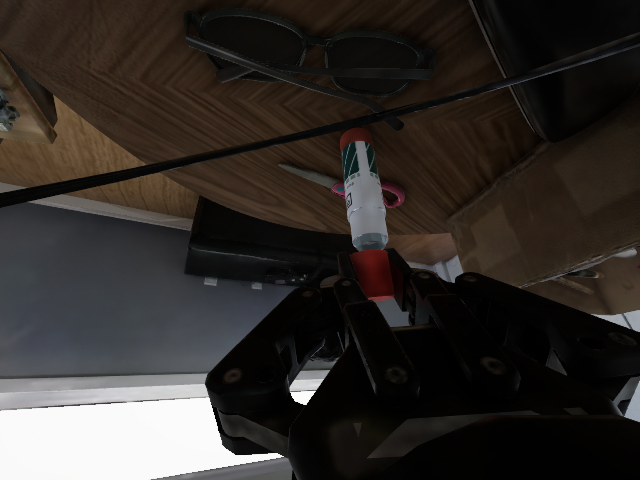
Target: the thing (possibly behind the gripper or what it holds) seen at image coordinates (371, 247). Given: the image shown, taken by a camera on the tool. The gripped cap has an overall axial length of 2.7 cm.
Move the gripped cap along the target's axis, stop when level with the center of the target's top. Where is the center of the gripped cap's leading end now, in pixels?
(364, 244)
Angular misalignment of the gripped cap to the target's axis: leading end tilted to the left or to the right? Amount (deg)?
left, 1 deg
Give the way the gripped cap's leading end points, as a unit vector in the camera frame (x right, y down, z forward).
[-0.09, -0.93, 0.35]
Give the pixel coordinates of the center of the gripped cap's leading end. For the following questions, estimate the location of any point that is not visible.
(366, 256)
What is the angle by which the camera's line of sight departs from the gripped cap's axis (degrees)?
74 deg
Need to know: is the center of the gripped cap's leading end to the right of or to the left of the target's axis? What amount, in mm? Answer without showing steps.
left, 4 mm
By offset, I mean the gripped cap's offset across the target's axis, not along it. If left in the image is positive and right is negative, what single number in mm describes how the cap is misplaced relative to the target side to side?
+4 mm
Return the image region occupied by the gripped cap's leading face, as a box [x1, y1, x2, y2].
[345, 249, 388, 262]
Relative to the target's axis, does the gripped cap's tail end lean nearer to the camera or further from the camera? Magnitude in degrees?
further, 9 deg
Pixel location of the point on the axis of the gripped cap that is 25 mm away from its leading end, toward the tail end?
(372, 297)
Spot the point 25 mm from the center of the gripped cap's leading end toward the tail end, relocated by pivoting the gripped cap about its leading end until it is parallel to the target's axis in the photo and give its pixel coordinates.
(371, 295)
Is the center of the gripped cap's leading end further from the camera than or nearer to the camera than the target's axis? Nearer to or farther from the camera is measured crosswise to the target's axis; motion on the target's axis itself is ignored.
nearer
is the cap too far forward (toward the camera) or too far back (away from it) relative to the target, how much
too far forward, 6 mm
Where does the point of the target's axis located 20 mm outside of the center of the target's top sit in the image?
(375, 276)
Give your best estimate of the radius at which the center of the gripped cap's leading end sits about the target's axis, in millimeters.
7 mm
